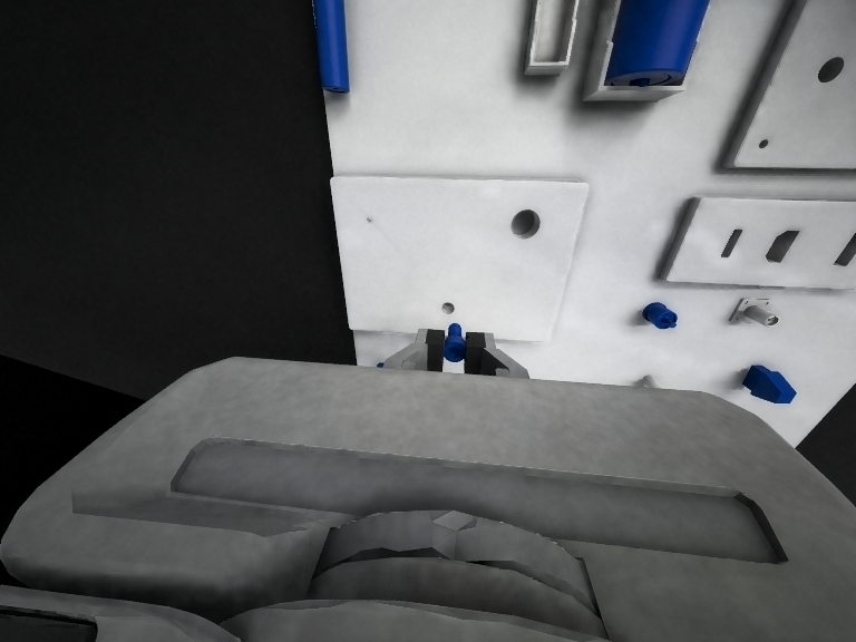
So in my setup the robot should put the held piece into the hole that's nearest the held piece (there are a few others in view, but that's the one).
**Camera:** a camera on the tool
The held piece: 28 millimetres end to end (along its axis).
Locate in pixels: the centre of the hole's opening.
[447, 308]
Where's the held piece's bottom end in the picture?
[455, 328]
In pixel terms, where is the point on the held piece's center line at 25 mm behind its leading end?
[454, 349]
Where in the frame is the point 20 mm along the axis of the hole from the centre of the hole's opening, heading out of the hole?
[446, 321]
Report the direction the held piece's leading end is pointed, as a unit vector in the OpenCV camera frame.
[0.10, -0.41, 0.91]
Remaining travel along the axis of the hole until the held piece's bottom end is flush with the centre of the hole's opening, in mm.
30 mm
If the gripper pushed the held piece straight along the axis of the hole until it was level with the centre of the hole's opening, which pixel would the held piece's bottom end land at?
[455, 308]
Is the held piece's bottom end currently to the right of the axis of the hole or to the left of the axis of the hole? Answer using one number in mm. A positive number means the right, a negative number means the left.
6
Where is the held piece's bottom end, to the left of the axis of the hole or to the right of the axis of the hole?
right
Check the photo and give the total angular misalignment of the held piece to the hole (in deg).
3°
